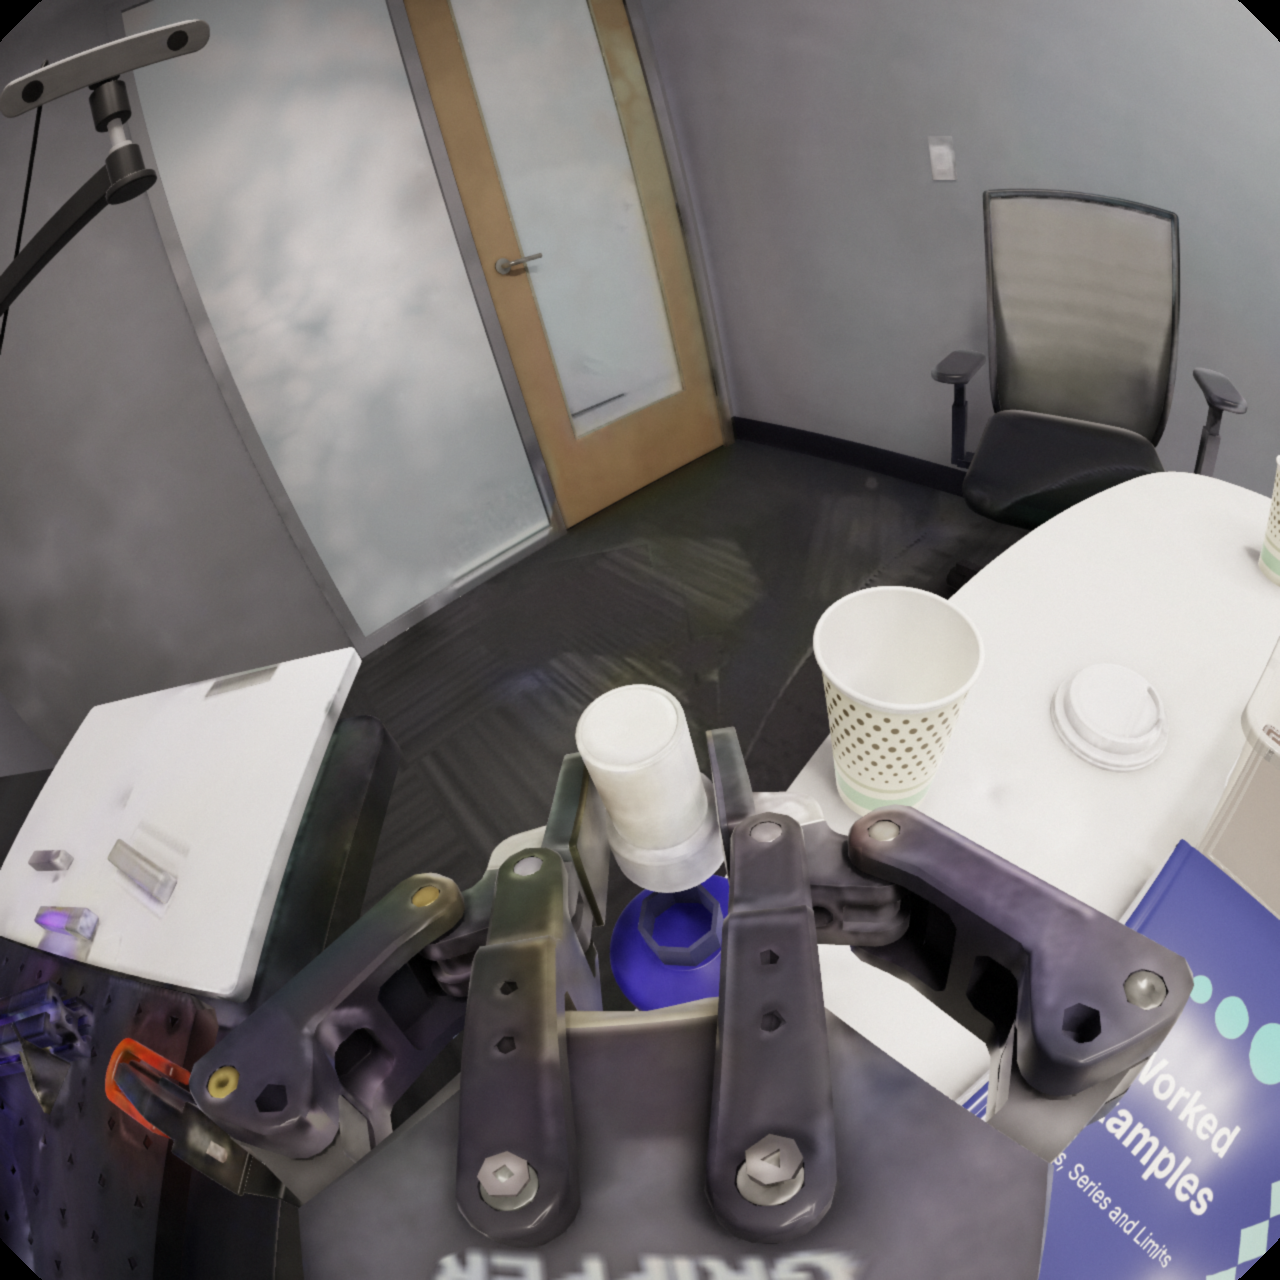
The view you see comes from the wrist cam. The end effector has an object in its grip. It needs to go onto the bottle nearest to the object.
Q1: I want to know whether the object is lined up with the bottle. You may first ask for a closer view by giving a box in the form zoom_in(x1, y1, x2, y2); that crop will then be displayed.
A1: zoom_in(480, 570, 870, 960)
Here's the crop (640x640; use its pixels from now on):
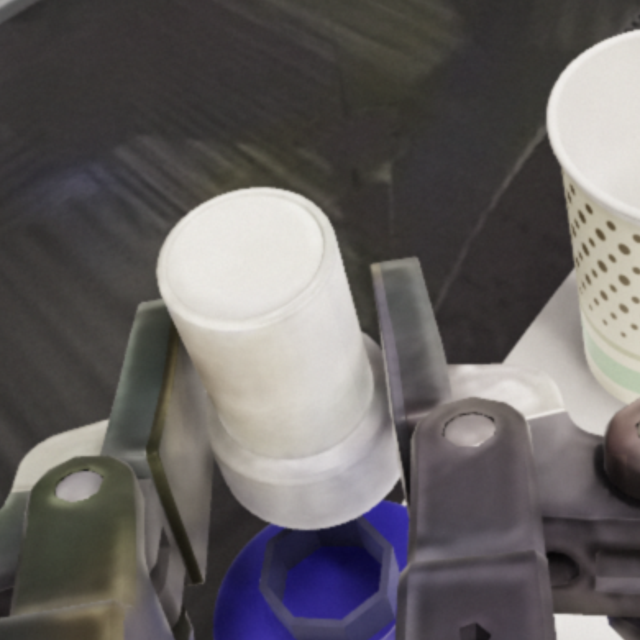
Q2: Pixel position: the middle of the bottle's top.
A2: (325,567)
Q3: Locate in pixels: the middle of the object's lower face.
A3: (314,445)
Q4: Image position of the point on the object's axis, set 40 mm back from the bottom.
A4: (258,287)
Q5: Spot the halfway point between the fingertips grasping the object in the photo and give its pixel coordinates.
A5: (289,334)
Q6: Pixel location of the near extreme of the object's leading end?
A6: (346,524)
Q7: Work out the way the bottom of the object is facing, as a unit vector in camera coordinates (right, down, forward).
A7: [0.21, 0.73, 0.65]
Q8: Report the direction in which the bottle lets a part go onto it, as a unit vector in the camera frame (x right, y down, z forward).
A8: [0.22, 0.76, 0.62]
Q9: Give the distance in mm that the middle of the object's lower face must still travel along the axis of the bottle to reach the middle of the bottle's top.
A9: 26 mm
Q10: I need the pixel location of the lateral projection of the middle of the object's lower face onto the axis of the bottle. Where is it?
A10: (295,497)
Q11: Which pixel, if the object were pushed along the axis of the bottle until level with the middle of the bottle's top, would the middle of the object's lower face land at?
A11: (341,520)
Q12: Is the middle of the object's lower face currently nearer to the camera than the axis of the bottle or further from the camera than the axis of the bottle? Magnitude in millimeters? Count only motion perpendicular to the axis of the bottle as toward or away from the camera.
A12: Further, 8 mm
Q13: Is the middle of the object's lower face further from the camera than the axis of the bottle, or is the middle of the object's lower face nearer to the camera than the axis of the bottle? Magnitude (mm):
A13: Further, 8 mm
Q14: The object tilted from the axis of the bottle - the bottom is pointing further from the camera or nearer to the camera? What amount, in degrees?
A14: Further, 2.7 degrees
